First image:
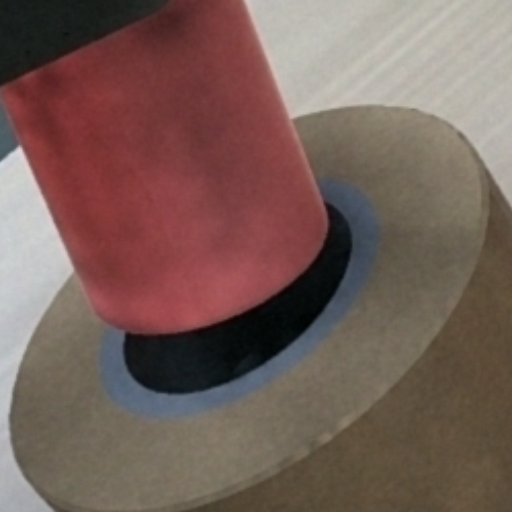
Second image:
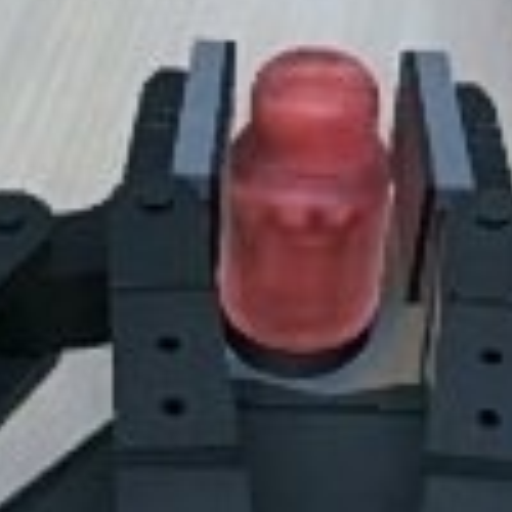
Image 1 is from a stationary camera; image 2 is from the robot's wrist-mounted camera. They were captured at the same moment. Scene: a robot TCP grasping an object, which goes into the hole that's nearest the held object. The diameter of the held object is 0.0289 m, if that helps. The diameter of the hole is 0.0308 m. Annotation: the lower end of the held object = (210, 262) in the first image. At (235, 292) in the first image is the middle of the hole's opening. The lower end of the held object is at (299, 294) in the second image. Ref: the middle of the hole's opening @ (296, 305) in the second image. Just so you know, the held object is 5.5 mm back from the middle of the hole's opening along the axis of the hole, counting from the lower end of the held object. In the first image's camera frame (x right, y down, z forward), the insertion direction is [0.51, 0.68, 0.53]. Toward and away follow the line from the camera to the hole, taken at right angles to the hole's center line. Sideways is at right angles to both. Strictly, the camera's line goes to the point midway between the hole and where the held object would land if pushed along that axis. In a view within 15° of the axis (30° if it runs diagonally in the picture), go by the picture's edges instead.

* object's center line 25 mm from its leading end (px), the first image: (131, 71)
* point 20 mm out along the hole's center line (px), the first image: (142, 169)
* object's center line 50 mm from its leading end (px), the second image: (315, 87)
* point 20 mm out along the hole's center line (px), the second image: (299, 254)
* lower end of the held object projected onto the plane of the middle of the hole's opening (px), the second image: (298, 307)
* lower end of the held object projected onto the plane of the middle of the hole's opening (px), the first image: (234, 295)
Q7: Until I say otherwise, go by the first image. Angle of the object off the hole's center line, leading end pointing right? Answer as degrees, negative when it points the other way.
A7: -13
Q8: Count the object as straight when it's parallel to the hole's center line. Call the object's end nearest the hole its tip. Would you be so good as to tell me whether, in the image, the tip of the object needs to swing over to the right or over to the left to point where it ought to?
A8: It needs to swing 13° over to the right.
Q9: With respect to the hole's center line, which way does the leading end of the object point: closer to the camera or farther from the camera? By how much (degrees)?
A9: closer, 3 degrees
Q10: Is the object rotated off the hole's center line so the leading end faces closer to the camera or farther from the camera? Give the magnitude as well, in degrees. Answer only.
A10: closer, 3 degrees
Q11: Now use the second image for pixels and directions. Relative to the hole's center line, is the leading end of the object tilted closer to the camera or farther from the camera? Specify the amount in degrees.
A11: closer, 14 degrees
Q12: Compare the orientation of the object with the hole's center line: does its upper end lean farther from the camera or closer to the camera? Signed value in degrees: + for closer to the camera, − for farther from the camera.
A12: -14
